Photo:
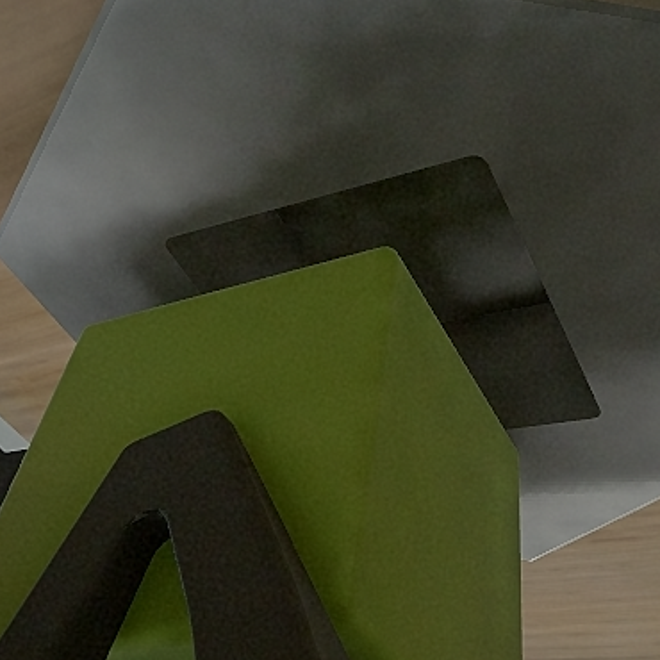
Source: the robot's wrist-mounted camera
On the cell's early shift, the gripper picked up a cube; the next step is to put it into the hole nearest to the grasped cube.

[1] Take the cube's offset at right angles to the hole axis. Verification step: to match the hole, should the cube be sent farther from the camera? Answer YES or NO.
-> NO
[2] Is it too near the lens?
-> No
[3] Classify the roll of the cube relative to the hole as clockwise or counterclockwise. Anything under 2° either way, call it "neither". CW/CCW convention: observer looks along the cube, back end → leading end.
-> neither
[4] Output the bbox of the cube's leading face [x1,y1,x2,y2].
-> [81, 238, 521, 495]
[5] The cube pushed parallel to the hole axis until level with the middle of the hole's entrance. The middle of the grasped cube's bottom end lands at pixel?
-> (323,359)
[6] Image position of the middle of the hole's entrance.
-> (387,330)
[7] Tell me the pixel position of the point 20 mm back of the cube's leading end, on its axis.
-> (292,494)
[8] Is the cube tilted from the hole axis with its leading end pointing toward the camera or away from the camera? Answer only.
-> Toward
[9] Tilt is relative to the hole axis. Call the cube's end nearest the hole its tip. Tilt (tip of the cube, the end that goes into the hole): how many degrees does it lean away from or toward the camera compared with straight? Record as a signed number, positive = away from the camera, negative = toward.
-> -2°
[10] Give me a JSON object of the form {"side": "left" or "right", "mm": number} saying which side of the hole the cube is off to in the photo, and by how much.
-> {"side": "left", "mm": 9.1}
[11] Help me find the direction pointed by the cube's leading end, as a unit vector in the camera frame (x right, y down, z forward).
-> [0.09, -0.69, 0.72]
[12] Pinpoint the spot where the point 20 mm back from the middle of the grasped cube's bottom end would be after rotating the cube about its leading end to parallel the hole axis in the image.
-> (278,488)
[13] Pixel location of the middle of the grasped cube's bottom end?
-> (312,390)
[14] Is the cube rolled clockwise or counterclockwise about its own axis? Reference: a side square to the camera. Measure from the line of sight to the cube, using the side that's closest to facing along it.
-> Counterclockwise
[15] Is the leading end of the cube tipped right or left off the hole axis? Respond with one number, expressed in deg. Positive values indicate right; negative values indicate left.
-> -7
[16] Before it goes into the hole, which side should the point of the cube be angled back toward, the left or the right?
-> It should be angled back toward the right.
